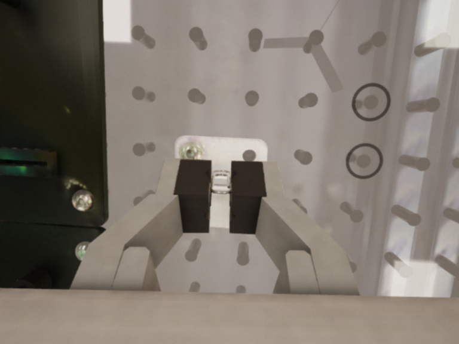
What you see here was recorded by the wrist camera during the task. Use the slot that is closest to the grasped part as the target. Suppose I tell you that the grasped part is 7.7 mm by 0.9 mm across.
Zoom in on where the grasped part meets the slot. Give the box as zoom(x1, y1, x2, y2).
zoom(190, 130, 290, 230)
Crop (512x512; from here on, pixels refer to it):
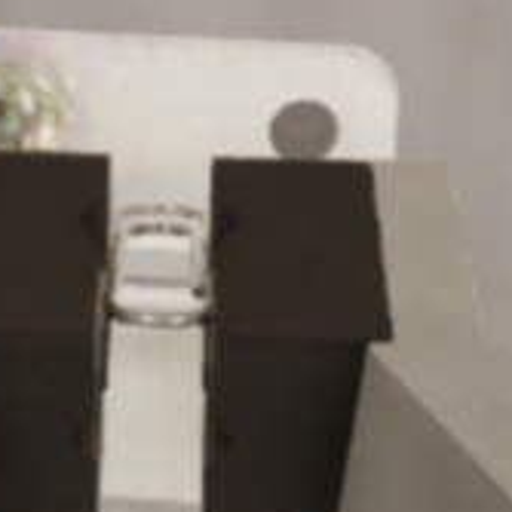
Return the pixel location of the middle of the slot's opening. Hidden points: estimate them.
(139,289)
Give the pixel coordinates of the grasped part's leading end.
(160,208)
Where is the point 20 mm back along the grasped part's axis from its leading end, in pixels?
(157,264)
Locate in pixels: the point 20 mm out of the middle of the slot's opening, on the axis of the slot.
(106,353)
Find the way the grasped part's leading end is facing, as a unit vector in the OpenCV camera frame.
[-0.02, -0.18, 0.98]
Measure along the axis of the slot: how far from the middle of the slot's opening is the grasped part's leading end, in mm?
Can't tell exactly from nearly end-on: probably 0 to 13 mm. A look from the side would settle it.
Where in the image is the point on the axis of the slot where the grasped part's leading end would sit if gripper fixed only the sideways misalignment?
(134,298)
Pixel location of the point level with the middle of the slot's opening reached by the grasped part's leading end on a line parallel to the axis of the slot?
(164,202)
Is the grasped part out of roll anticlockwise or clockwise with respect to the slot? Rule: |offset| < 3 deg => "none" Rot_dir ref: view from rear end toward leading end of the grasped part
none
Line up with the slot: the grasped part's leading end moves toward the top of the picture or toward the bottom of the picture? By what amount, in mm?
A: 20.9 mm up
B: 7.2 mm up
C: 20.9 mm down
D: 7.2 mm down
D
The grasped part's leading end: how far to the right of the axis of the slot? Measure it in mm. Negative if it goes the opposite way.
2.1
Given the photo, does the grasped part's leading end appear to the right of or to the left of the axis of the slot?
Right
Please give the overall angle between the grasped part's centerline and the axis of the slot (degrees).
4.9
